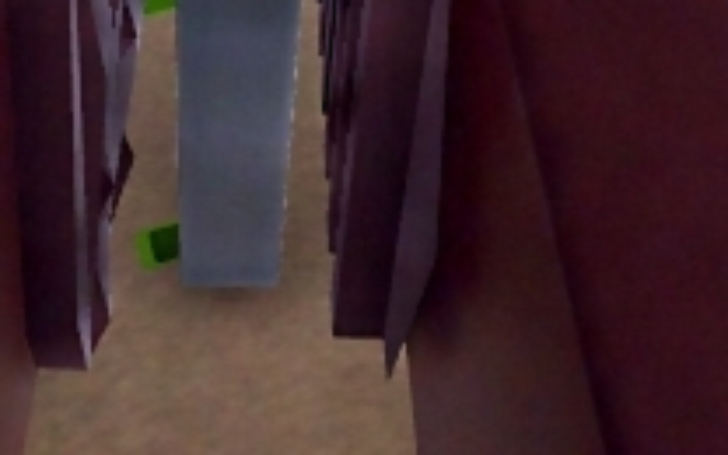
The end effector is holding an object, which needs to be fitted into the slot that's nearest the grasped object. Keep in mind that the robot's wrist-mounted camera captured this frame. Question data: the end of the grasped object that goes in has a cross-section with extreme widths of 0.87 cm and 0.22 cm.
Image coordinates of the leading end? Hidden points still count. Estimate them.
[229, 276]
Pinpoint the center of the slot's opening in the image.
[206, 231]
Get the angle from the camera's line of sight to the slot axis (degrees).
41
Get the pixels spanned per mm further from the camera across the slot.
8.8
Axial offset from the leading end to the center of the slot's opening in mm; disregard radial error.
1.5 mm
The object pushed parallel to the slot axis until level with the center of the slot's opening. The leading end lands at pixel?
[231, 287]
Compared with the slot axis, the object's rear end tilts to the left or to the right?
right
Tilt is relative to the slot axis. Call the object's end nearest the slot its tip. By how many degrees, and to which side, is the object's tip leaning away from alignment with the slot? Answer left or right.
8 degrees, left
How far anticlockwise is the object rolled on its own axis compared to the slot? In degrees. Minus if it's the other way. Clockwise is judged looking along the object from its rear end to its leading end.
-15
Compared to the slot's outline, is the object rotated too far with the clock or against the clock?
with
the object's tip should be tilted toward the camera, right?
yes
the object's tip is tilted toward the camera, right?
no
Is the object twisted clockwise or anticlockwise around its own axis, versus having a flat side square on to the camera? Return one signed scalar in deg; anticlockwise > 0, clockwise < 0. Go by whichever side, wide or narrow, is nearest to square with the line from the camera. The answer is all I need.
+2
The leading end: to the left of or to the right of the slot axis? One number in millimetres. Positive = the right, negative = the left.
+1.3
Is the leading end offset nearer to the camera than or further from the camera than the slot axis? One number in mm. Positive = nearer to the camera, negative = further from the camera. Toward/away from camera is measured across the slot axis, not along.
+6.5
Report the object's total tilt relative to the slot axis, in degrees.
8
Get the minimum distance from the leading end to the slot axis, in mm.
6.6
